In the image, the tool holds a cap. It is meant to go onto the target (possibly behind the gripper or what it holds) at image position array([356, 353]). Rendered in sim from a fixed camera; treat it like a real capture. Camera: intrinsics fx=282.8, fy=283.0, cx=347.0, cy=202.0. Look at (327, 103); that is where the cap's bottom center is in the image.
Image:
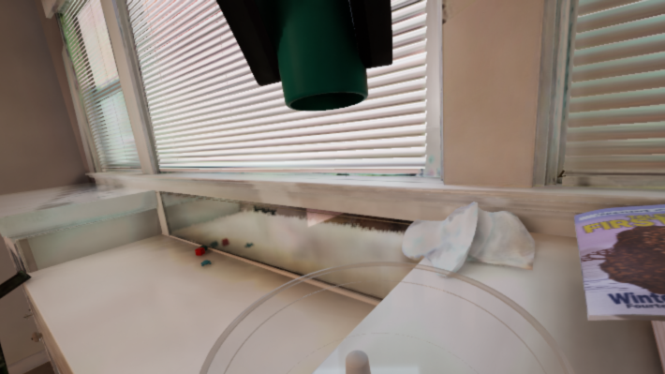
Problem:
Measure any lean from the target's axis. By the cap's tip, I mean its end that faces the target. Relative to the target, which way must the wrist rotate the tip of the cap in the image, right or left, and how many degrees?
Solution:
Left, 2 degrees
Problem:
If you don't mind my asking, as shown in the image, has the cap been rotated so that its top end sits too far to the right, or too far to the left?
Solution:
Its top end sits 2° too far to the left.
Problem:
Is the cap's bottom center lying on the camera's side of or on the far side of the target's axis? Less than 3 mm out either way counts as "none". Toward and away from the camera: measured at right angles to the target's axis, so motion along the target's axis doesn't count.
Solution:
far side
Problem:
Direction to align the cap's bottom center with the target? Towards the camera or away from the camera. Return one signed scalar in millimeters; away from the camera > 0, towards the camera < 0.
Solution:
-4
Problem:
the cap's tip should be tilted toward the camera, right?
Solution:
no
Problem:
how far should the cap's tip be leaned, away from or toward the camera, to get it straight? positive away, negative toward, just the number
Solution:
+7°
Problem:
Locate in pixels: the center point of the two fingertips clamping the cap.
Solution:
(326, 52)
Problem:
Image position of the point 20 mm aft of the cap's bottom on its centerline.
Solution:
(315, 6)
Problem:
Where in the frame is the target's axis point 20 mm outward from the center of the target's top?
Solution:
(349, 284)
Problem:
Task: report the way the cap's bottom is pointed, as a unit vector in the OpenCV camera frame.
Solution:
[0.12, 0.99, 0.11]
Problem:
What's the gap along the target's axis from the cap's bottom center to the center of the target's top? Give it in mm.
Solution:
62 mm
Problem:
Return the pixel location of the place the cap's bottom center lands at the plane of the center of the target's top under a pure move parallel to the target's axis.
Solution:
(352, 343)
